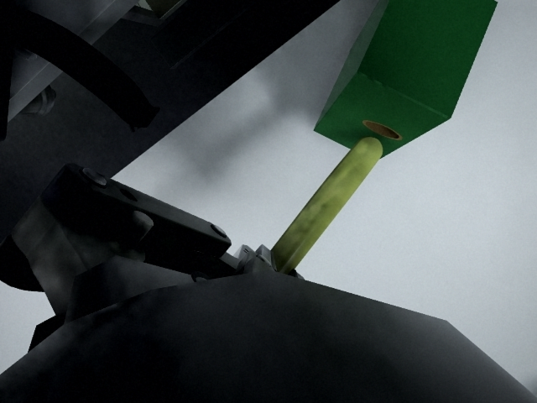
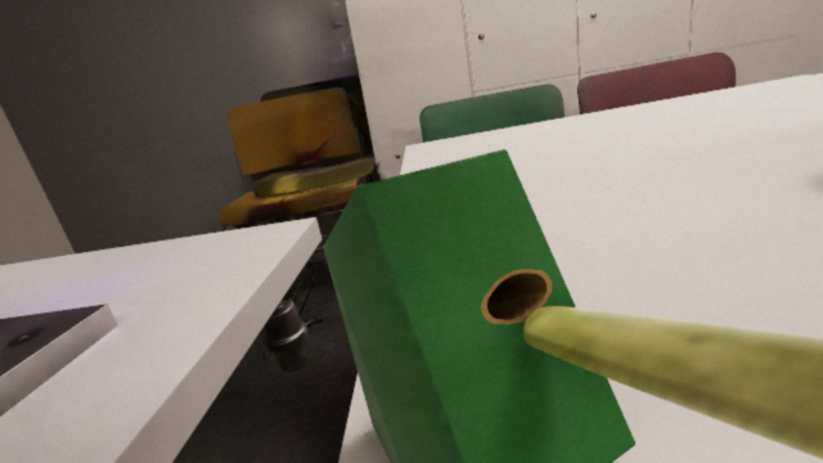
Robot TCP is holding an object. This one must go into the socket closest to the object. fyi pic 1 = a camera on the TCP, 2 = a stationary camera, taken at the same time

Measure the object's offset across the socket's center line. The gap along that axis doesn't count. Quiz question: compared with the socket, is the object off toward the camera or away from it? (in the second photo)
Away from it

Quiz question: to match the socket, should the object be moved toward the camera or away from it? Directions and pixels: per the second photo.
Toward it

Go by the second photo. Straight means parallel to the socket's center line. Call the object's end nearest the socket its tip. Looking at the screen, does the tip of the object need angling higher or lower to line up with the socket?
Lower

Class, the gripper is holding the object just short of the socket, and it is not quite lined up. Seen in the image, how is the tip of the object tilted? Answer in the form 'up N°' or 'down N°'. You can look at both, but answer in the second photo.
up 8°

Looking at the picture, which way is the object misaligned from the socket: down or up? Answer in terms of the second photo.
Down

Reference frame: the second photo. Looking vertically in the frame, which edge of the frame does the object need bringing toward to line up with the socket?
The top edge

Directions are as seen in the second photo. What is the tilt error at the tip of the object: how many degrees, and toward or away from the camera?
12° away from the camera

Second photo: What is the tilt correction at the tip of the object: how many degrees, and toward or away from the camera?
12° toward the camera

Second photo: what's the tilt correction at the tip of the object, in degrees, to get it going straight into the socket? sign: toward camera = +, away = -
+12°
